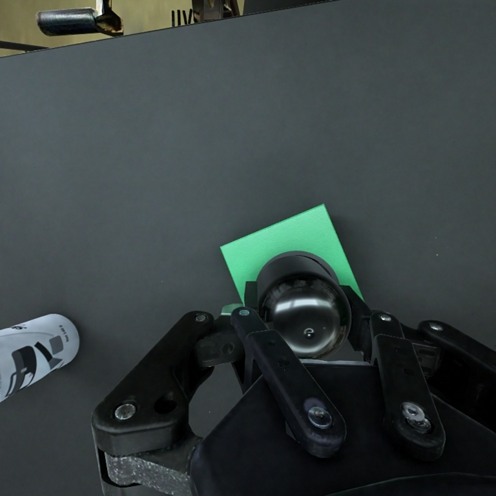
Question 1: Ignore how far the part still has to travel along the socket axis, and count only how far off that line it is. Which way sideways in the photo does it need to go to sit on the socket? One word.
right

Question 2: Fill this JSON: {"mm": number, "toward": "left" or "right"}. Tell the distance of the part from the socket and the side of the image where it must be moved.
{"mm": 3.1, "toward": "right"}

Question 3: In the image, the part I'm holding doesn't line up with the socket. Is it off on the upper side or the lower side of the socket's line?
upper

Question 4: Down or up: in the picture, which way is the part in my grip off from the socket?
up

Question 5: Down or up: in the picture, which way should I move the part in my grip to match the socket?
down

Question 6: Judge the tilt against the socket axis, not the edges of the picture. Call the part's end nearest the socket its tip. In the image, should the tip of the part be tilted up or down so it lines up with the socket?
down

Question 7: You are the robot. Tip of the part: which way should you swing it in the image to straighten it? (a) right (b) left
a
